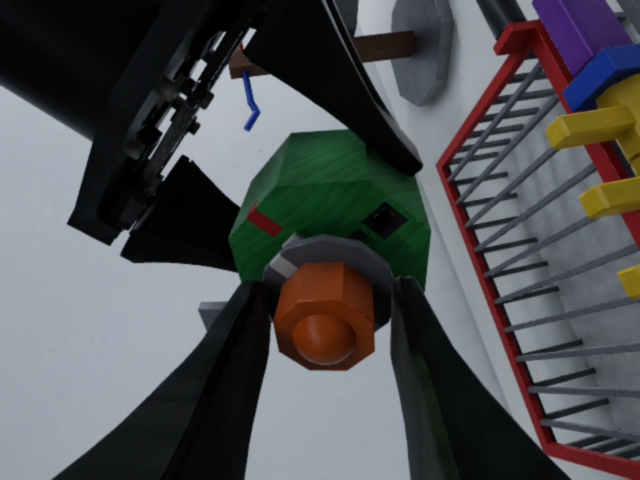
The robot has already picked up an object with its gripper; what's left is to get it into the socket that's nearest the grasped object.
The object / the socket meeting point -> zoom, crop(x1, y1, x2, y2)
crop(270, 200, 520, 450)
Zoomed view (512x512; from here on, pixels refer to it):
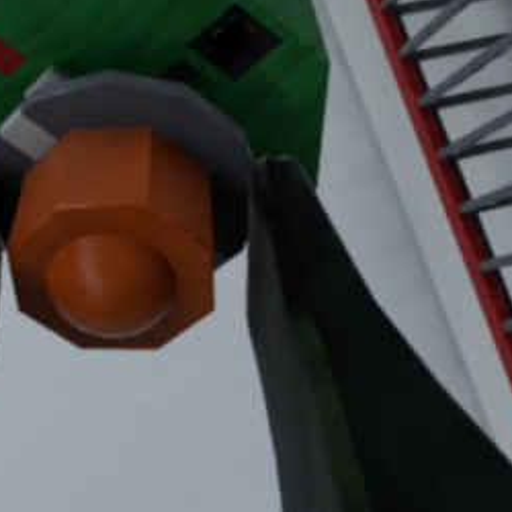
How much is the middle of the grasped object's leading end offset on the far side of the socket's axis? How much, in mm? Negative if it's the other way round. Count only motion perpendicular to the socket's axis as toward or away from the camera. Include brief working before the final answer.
Leading end at [124, 135], socket at [123, 136]
Gap along the axis ≈ 3.5 mm
Pushed straight in, it lands at [125, 121]
Its miss has a component of 14.9 px towards the camera
Scale that way ≈ 4.53 px/mm
Offset = 14.9 / 4.53 = 3.3 mm
=> -3.3
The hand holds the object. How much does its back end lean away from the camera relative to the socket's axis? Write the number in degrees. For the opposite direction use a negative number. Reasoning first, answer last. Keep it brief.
Leading end at [124, 135]
30 mm back along its center line: [112, 271]
If it were straight, that would be at [118, 286]
The difference has a component of 13.2 px towards the camera
At about 4.89 px/mm, that's 13.2 / 4.89 = 2.7 mm
Its back end leans asin(2.7 / 30) = 5° that way, so its leading end points away from the camera
=> -5
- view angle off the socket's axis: 41°
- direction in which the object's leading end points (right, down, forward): [0.08, -0.53, 0.84]
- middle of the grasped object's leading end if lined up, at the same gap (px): [123, 150]
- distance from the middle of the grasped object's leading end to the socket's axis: 3.3 mm
